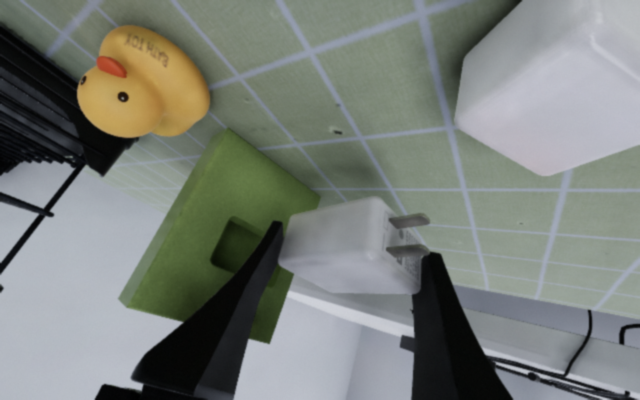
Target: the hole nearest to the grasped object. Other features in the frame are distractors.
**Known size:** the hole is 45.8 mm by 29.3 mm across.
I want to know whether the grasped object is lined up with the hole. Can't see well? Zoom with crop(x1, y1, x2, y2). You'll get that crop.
crop(170, 10, 560, 400)
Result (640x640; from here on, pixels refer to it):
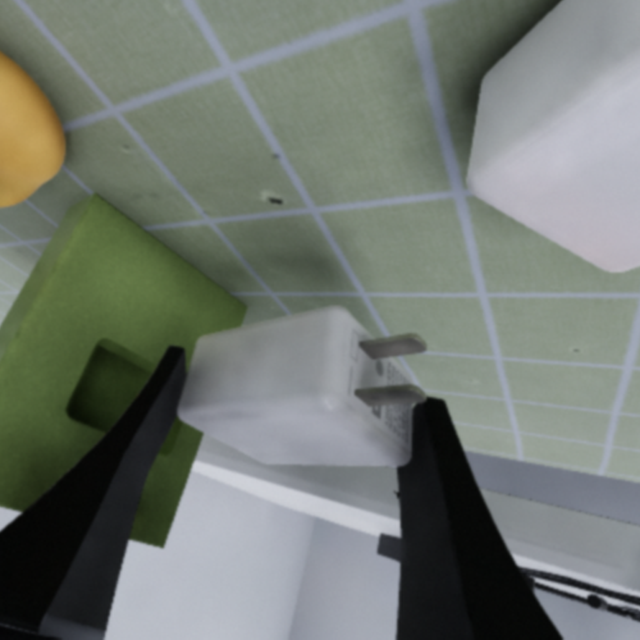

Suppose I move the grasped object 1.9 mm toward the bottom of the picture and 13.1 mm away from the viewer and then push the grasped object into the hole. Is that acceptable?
No. That move goes the wrong way. Tilt the grasped object's rear end 8° toward the bottom of the picture and 5° toward the viewer, pivoting on its leading end. Move the grasped object 1.9 mm toward the bottom of the picture and 13.1 mm toward the viewer. Then guide it straight in.

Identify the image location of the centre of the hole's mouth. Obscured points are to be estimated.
(136, 399)

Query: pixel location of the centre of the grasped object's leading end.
(229, 402)

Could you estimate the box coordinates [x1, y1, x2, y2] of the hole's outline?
[62, 334, 196, 458]

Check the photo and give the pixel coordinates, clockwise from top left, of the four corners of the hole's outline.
(100, 334), (196, 386), (169, 458), (62, 415)

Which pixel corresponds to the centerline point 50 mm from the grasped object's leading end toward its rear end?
(371, 388)

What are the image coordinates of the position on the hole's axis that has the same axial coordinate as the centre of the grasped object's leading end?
(197, 405)

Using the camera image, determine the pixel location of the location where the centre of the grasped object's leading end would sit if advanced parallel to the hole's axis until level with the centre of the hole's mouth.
(167, 396)

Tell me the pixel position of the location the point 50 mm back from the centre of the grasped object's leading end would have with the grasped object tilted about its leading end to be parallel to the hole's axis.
(363, 414)
